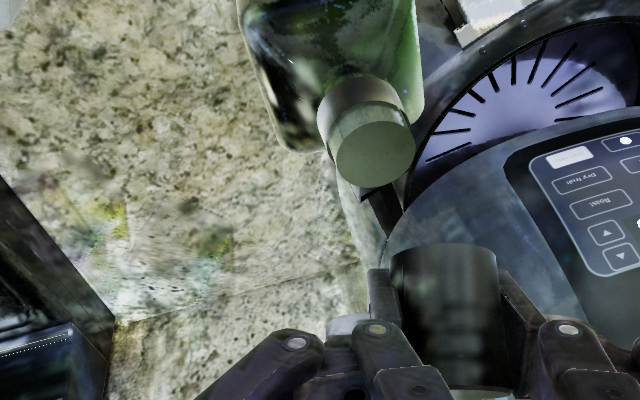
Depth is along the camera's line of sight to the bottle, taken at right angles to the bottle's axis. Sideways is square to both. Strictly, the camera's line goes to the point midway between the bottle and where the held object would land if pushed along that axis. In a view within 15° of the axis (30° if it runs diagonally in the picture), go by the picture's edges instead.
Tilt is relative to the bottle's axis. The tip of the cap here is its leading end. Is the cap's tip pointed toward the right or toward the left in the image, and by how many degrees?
Toward the right, 18°
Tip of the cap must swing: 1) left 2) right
1
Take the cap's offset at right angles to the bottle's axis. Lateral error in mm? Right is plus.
5.4 mm
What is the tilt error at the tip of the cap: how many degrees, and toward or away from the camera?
19° toward the camera
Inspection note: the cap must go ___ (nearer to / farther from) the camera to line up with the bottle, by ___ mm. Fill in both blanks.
Nearer to, 14.5 mm
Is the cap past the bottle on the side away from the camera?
Yes
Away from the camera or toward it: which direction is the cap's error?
Away from the camera.
